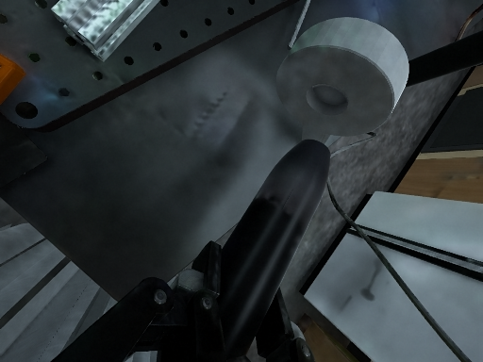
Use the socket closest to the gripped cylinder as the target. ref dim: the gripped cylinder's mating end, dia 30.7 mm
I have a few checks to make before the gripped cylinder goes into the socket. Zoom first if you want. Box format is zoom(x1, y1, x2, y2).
zoom(180, 30, 470, 320)
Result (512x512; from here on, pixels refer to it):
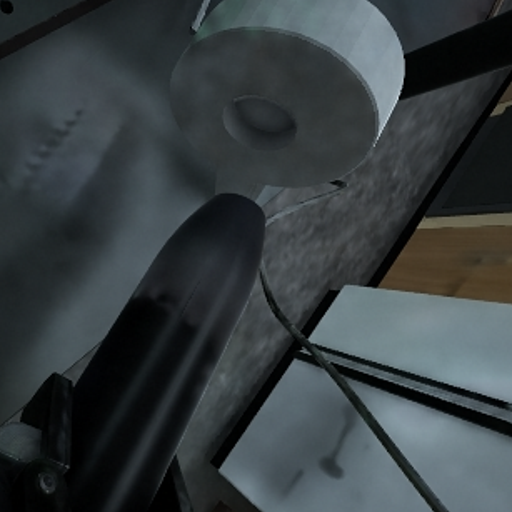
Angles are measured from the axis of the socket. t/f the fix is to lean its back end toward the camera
false
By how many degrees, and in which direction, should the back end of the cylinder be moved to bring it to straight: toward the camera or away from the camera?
10°, away from the camera
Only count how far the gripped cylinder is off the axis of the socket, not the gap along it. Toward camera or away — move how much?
10.2 mm toward the camera.
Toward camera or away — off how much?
10.2 mm away from the camera.
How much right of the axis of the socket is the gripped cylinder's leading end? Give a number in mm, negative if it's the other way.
10.6
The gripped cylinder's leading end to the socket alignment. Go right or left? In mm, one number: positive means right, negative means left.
-10.6
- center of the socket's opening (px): (257, 125)
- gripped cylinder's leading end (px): (237, 211)
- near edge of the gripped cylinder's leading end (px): (248, 194)
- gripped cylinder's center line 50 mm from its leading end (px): (184, 306)
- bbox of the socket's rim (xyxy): [222, 95, 296, 150]
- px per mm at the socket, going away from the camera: 1.7
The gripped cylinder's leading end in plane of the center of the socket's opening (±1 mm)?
no
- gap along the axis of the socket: 34.1 mm
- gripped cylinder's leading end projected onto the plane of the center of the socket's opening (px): (272, 149)
